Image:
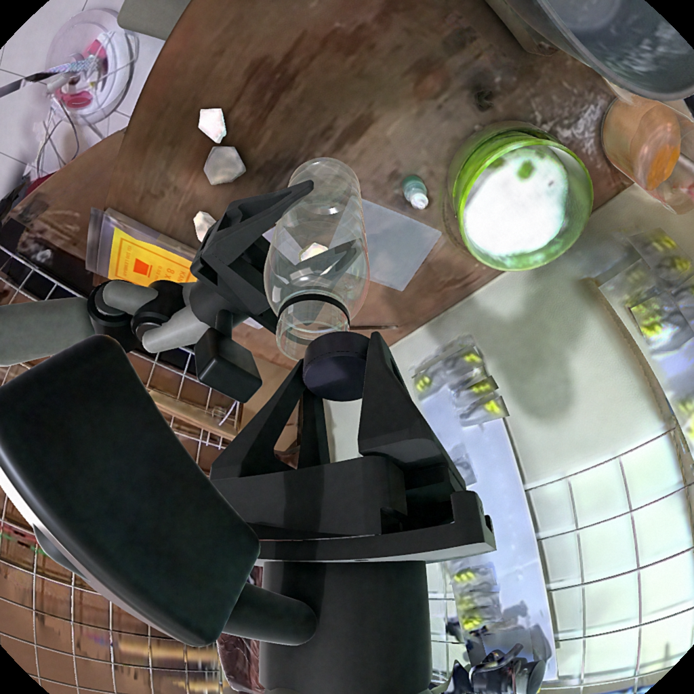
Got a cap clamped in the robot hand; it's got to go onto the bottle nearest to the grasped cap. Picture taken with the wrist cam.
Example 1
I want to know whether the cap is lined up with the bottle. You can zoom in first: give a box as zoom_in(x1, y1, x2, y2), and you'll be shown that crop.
zoom_in(230, 230, 450, 450)
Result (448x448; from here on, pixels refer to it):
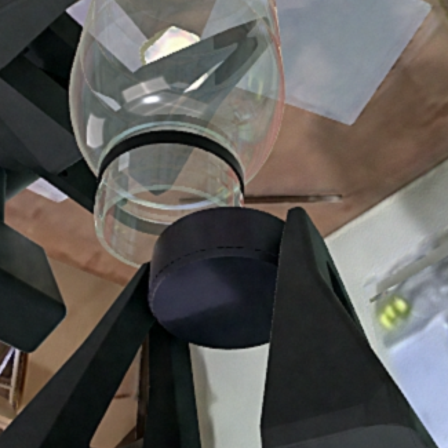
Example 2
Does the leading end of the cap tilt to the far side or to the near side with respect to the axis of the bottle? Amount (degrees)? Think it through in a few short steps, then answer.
If it were straight, the cap would be seen about 56° from end-on
It's seen about 49° from end-on
Its tail end leans 56 - 49 = 7° to the near side, so its leading end points to the far side
Answer: Far side, 7°
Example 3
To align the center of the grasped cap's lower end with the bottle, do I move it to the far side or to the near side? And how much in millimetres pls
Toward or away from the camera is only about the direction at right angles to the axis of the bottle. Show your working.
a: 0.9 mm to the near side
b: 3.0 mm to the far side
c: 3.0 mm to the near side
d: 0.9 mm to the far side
Leading end at (229,262), bottle at (167,233)
Gap along the axis ≈ 6.2 mm
Pushed straight on, it lands at (229,241)
Its miss has a component of 7.0 px to the far side
Scale that way ≈ 2.35 px/mm
Offset = 7.0 / 2.35 = 3.0 mm
Answer: c
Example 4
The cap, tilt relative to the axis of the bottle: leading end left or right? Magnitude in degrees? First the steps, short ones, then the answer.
Leading end at (229,262)
10 mm back along its center line: (229,294)
If it were straight, that would be at (229,297)
The difference has a component of 0.2 px left
At about 4.2 px/mm, that's 0.2 / 4.2 = 0.0 mm
Its tail end leans asin(0.0 / 10) = 0° that way
Answer: 0°
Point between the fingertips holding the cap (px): (230,250)
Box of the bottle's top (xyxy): [95, 185, 240, 272]
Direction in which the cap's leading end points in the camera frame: [-0.02, -0.73, 0.68]
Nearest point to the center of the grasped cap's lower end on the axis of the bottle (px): (166,253)
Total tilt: 7°
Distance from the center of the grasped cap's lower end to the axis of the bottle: 15.8 mm
